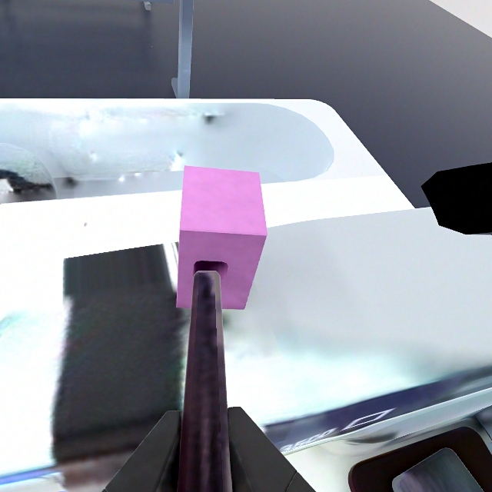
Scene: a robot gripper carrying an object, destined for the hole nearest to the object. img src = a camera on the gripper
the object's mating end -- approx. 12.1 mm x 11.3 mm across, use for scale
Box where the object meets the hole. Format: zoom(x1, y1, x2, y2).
zoom(80, 160, 280, 360)
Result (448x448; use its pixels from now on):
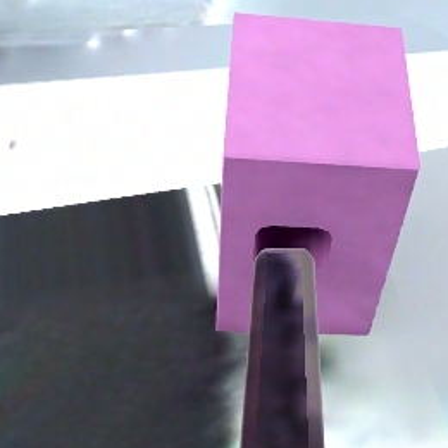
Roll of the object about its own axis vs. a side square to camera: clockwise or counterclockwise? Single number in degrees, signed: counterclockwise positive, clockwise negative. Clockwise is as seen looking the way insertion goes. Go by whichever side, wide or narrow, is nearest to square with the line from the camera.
1
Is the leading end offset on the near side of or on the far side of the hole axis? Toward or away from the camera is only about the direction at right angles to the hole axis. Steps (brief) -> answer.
Leading end at (284, 263), hole at (292, 249)
Gap along the axis ≈ 9.7 mm
Pushed straight in, it lands at (285, 223)
Its miss has a component of 25.9 px to the near side
Scale that way ≈ 3.08 px/mm
Offset = 25.9 / 3.08 = 8.4 mm
Final answer: Near side
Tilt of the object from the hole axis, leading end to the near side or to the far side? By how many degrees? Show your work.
If it were straight, the object would be seen about 54° from end-on
It's seen about 47° from end-on
Its back end leans 54 - 47 = 7° to the near side, so its leading end points to the far side
Final answer: 7° to the far side
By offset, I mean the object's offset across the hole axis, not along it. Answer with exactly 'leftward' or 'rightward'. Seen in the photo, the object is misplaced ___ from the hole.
leftward
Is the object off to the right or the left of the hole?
It's off to the left.
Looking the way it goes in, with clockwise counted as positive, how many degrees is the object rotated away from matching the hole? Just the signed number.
-6
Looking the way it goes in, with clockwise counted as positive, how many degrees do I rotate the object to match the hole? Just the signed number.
+6
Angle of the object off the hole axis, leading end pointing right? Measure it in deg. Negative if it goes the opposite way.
0
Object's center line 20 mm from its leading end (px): (283, 350)
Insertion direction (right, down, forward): [-0.06, -0.76, 0.65]
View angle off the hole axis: 53°
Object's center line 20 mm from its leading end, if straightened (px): (284, 358)
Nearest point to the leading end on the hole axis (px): (292, 288)
